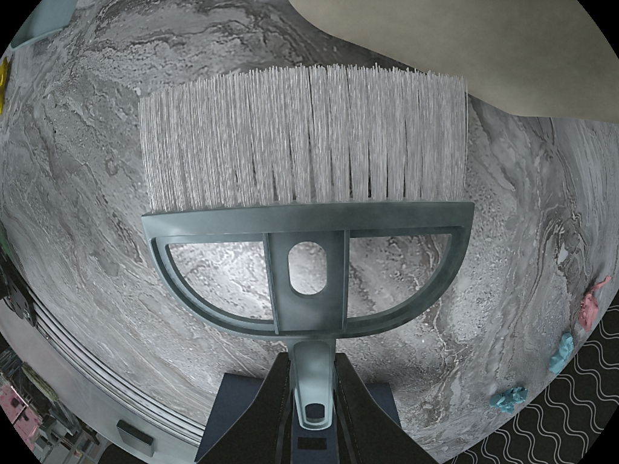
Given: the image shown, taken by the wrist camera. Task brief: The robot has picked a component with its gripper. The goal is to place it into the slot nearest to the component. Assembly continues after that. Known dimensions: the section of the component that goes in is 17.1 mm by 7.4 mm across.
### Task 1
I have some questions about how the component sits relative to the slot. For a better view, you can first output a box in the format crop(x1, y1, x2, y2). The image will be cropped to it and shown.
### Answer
crop(250, 324, 390, 464)
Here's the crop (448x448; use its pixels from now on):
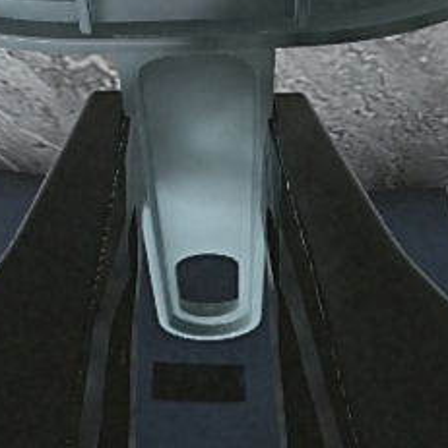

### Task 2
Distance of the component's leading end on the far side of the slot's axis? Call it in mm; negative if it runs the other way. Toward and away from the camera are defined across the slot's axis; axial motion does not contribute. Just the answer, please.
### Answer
-2

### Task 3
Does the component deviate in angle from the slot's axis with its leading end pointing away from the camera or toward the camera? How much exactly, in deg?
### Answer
Away, 3°

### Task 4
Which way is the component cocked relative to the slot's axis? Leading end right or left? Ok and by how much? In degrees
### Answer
Right, 7°

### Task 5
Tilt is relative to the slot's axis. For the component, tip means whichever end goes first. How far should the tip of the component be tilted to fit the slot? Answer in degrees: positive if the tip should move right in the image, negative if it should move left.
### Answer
-7°

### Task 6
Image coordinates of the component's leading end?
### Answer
(211, 323)

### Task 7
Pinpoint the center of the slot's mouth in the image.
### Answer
(199, 382)

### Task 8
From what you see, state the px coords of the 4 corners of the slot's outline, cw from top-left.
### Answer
(153, 361), (245, 364), (246, 402), (151, 399)

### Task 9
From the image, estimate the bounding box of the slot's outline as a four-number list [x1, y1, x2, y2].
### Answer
[151, 361, 246, 402]

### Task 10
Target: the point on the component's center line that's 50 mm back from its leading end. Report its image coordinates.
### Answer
(197, 169)

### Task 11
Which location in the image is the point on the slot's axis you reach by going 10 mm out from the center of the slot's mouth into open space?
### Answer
(203, 365)

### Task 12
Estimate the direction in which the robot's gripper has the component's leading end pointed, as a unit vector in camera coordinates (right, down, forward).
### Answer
[0.05, 0.94, 0.33]

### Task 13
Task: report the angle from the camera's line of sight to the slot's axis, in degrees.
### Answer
23°

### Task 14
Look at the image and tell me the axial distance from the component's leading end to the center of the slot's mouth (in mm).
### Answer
34 mm

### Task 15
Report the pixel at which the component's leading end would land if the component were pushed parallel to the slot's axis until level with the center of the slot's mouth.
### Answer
(196, 389)
